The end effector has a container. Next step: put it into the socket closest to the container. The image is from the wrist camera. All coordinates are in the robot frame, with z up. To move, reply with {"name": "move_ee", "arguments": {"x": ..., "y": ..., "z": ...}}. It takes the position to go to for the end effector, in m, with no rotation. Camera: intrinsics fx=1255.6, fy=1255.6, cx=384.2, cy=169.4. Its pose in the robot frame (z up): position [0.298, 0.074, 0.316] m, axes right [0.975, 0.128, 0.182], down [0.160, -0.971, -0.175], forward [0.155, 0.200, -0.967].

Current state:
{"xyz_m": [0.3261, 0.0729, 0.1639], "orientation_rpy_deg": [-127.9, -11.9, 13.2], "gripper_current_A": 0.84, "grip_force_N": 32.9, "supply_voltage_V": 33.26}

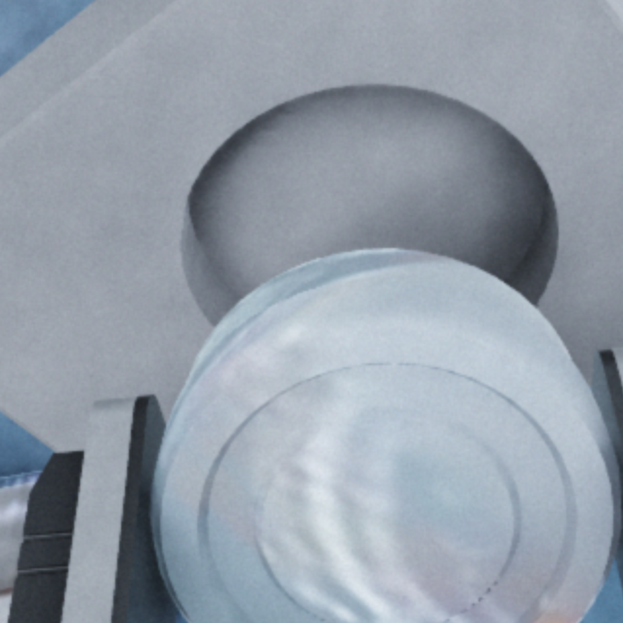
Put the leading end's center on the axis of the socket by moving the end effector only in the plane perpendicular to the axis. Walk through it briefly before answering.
Now at [0.3261, 0.0729, 0.1639]
Move by [-0.0004, 0.0003, 0.0003]
x: 0.3261 - 0.0004 = 0.3257
y: 0.0729 + 0.0003 = 0.0732
z: 0.1639 + 0.0003 = 0.1642
Answer: {"name": "move_ee", "arguments": {"x": 0.3257, "y": 0.0732, "z": 0.1642}}
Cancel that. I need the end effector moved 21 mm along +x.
{"name": "move_ee", "arguments": {"x": 0.3471, "y": 0.0729, "z": 0.1639}}
